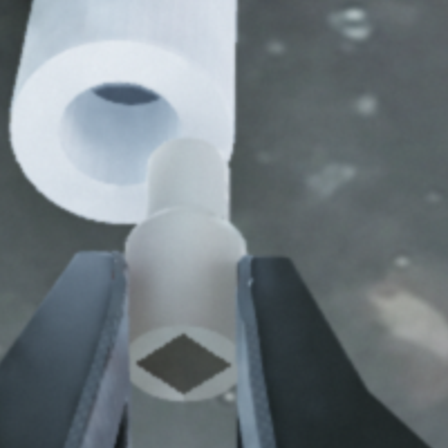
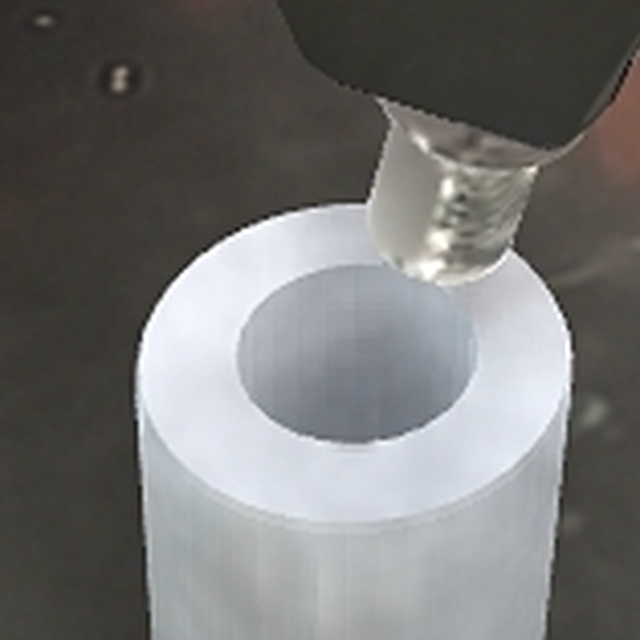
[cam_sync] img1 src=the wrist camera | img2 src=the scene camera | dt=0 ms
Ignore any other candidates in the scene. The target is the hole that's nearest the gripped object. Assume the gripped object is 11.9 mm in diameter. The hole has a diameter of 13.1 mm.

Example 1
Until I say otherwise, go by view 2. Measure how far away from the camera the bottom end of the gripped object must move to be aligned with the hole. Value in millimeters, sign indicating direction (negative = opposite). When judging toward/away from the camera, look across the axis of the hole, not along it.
-6

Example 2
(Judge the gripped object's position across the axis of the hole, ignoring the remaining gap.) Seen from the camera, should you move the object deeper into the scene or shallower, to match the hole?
Shallower

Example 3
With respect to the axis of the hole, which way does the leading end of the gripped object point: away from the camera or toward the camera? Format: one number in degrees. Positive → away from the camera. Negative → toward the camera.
4

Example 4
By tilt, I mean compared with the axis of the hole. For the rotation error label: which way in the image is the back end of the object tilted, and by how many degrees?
Right, 10°

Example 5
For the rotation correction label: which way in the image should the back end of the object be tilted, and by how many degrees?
Left, 10°
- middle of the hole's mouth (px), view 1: (120, 134)
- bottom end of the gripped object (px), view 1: (188, 163)
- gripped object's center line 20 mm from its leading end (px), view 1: (184, 321)
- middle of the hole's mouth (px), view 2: (358, 349)
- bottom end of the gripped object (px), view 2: (437, 230)
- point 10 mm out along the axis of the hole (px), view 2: (361, 216)
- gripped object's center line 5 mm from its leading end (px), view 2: (456, 170)
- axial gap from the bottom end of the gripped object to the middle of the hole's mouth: 3 mm
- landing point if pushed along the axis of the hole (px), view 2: (435, 272)
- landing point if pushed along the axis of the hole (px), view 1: (189, 144)

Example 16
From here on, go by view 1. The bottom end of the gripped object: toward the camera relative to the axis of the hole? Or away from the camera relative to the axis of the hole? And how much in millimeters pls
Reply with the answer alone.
away, 1 mm

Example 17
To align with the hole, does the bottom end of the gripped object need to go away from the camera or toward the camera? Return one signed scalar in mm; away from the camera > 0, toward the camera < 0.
-1
